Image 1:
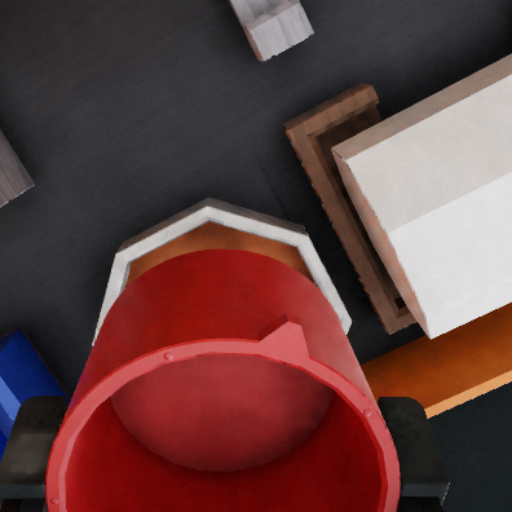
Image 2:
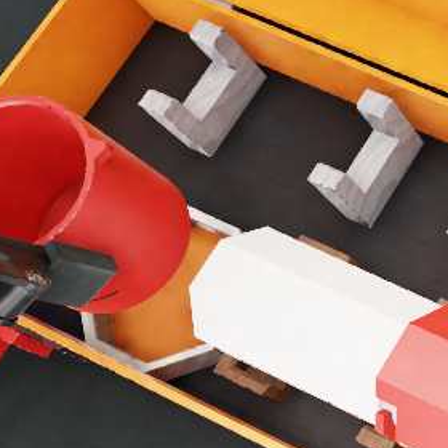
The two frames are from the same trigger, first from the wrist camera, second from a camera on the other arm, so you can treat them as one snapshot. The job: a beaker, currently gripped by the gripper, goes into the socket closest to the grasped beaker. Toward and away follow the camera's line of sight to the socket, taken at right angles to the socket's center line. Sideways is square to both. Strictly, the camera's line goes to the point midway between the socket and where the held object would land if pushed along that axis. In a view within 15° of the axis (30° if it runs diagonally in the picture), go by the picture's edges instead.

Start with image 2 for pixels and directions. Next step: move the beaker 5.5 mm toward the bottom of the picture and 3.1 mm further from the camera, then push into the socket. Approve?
Yes. It's already straight, so go ahead.
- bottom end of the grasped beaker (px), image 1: (221, 367)
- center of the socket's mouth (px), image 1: (221, 334)
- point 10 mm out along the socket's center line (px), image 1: (220, 350)
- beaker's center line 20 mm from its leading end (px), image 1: (222, 419)
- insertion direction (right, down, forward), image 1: [0.00, -0.30, 0.95]
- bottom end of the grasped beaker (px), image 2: (114, 239)
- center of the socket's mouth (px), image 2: (162, 285)
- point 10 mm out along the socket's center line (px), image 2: (143, 274)
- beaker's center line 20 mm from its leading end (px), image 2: (65, 211)
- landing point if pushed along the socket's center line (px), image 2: (177, 278)
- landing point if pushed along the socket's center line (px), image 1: (223, 312)
